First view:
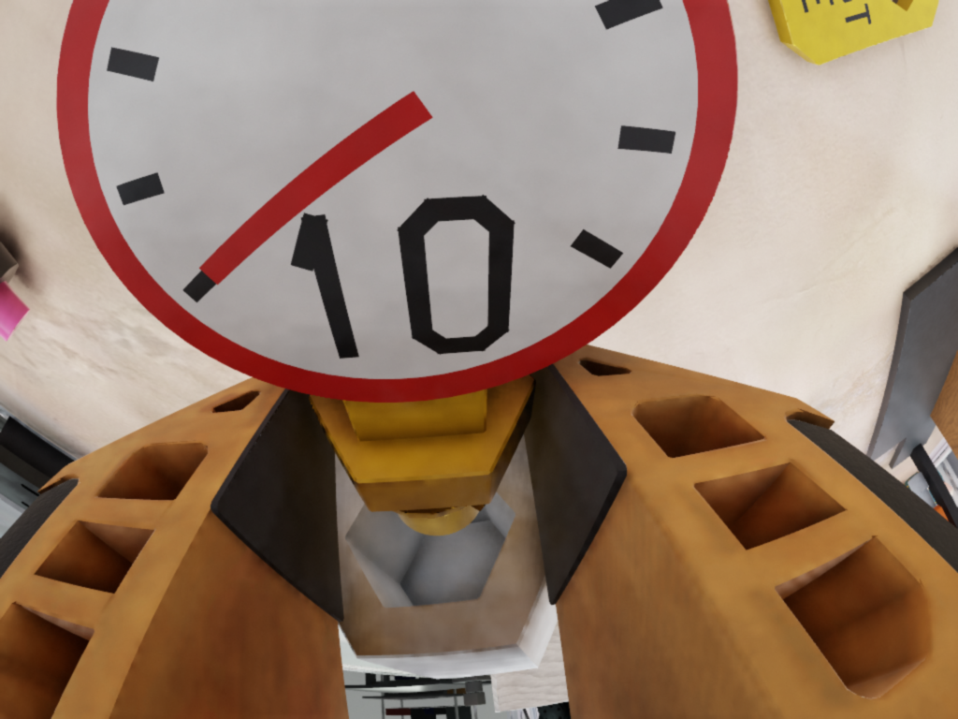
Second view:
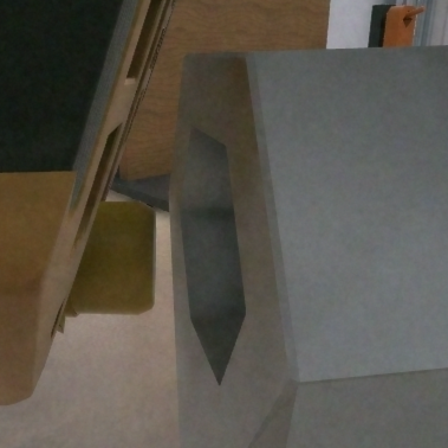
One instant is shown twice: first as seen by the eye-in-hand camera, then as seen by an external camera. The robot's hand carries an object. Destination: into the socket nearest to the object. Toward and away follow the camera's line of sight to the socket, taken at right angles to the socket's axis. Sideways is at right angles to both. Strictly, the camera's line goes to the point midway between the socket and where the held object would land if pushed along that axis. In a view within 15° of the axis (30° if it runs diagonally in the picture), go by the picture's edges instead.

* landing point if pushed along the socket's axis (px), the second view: [197, 255]
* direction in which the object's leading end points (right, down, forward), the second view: [1.00, 0.02, -0.06]
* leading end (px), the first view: [439, 499]
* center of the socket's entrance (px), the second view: [204, 249]

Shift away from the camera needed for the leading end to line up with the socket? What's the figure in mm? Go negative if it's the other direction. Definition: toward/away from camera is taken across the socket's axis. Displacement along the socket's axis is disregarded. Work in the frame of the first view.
-0.3

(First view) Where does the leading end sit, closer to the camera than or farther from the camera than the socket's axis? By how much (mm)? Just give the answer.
farther, 0.3 mm
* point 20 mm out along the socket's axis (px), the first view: [387, 473]

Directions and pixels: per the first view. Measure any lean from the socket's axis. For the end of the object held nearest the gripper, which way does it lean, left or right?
right

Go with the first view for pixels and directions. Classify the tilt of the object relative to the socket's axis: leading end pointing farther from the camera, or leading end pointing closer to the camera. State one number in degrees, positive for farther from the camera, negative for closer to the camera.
5.9

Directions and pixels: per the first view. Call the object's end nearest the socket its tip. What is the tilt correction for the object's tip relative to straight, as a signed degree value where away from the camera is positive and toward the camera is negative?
-5.9°
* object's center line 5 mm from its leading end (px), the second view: [117, 257]
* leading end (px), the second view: [154, 258]
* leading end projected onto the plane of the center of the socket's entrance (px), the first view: [447, 513]
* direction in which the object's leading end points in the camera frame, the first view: [0.00, 0.70, 0.71]
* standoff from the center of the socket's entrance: 5.8 mm
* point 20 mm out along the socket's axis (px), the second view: [43, 261]
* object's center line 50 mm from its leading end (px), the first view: [397, 225]
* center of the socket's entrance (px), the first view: [426, 528]
